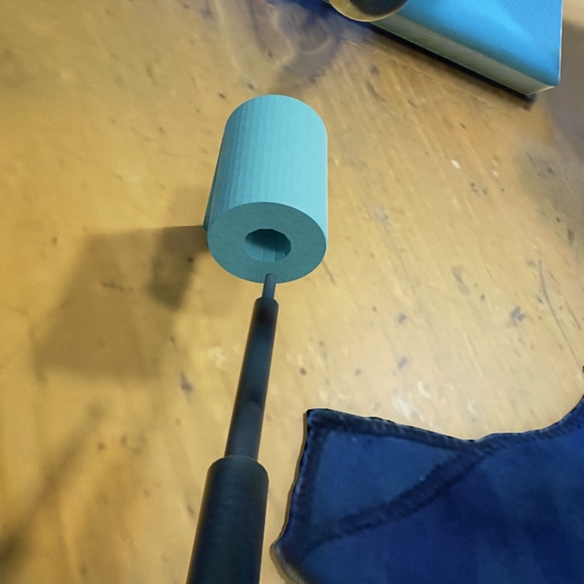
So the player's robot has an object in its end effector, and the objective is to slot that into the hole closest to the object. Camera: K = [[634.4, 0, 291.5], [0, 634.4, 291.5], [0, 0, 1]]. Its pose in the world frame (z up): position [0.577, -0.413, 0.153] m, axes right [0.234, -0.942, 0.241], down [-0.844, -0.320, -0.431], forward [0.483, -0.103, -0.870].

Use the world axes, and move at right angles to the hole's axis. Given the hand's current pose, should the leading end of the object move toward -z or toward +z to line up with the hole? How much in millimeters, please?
+z, 3.3 mm
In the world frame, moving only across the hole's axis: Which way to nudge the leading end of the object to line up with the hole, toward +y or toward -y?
+y
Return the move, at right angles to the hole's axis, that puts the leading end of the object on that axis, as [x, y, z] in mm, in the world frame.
[0.4, 1.9, 3.3]
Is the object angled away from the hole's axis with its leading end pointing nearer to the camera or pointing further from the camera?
further
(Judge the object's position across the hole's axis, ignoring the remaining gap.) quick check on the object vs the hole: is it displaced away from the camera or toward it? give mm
away from the camera, 3.6 mm
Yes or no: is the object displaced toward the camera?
No
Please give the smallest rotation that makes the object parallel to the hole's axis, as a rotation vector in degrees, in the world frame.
[3, -13, 5]
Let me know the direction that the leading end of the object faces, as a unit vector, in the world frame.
[0.90, 0.05, -0.43]
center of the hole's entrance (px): (267, 245)
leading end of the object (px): (270, 277)
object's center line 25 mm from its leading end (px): (258, 366)
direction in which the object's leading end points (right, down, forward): [0.06, -0.59, 0.81]
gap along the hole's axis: 4.9 mm
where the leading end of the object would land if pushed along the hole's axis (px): (272, 258)
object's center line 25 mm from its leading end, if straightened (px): (262, 390)
